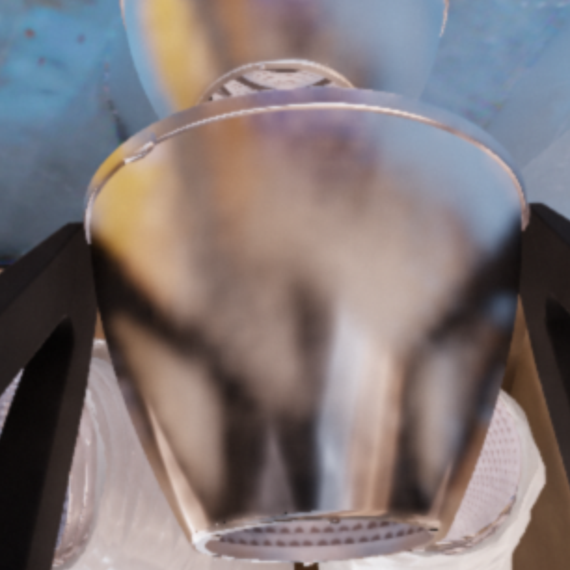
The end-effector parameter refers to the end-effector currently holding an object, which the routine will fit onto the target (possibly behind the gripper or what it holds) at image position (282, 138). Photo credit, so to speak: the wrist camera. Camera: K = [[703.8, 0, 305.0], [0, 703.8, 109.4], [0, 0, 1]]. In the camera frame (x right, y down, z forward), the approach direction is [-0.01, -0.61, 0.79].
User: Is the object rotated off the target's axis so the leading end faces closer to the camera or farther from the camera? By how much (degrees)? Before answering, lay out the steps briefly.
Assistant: If it were straight, the object would be seen about 47° from end-on
It's seen about 60° from end-on
Its rear end leans 60 - 47 = 13° farther from the camera, so its leading end points closer to the camera
Answer: 13° closer
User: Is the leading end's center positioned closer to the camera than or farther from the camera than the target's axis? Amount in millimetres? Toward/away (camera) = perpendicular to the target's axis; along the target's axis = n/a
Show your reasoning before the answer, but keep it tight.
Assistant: Leading end at (306, 229), target at (282, 138)
Gap along the axis ≈ 10.7 mm
Pushed straight on, it lands at (305, 184)
Its miss has a component of 46.1 px farther from the camera
Scale that way ≈ 4.31 px/mm
Offset = 46.1 / 4.31 = 10.7 mm
Answer: 10.7 mm farther
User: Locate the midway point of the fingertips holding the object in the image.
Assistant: (306, 241)
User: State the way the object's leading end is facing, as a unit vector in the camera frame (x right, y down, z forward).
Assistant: [-0.04, -0.76, 0.64]
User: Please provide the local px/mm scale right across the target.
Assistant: 5.9
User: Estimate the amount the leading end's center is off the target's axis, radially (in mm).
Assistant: 11.4
